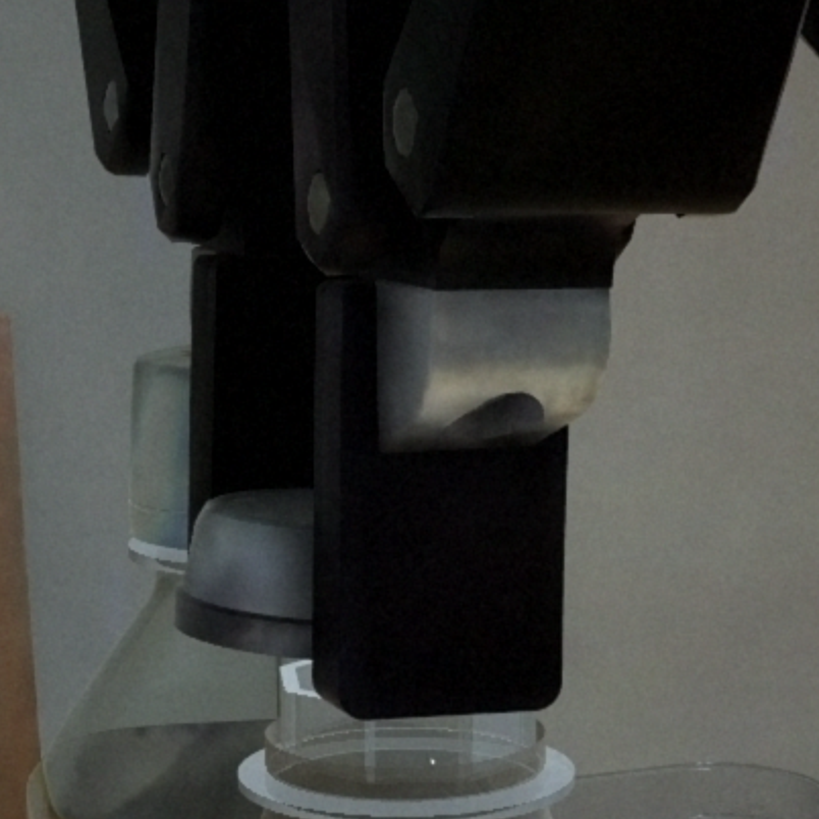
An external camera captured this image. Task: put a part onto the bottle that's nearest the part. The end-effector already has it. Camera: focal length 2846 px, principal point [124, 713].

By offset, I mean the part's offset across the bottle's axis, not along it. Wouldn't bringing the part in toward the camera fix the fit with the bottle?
Yes

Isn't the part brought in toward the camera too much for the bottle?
No

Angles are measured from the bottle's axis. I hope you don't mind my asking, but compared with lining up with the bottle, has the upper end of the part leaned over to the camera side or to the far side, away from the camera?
Far side

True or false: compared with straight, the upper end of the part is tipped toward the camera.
False

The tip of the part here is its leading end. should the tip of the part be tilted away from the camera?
yes

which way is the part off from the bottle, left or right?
left

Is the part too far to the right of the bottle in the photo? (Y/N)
N

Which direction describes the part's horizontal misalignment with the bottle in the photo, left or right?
Left

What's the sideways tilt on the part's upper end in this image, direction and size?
Right, 3.8°

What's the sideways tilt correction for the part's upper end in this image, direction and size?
Left, 3.8°

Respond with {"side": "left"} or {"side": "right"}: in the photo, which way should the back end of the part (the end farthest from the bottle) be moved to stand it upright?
{"side": "left"}
